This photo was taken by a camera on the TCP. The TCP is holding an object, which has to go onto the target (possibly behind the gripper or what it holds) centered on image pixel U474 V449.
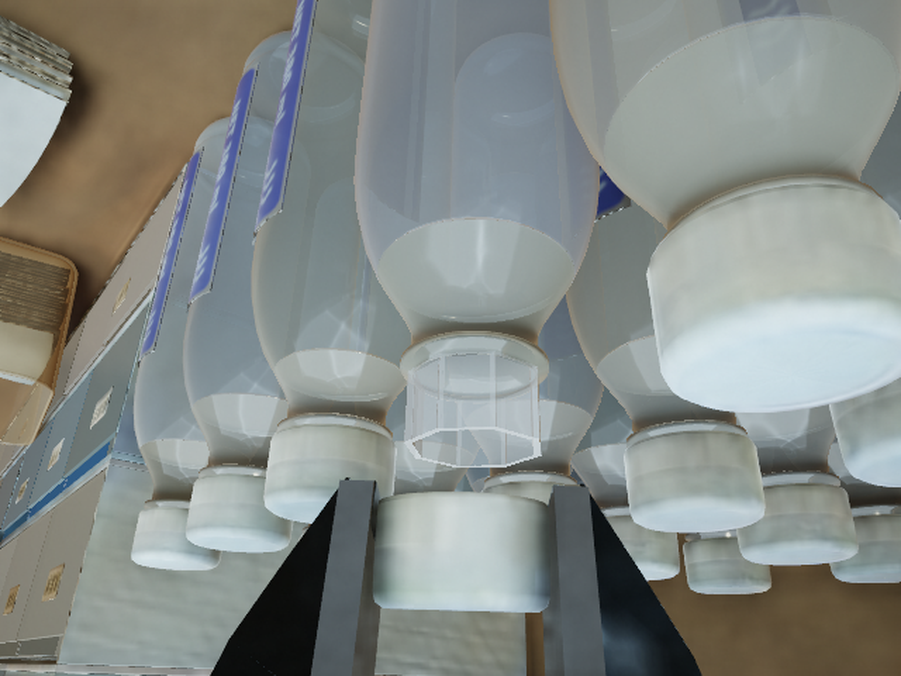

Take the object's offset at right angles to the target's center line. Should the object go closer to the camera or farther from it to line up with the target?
Closer
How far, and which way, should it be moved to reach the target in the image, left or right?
2.0 mm right
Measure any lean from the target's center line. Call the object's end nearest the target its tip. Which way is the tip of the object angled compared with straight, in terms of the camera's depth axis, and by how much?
Toward the camera, 5°
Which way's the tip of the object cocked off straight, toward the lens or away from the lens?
Toward
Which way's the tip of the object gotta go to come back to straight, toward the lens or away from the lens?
Away
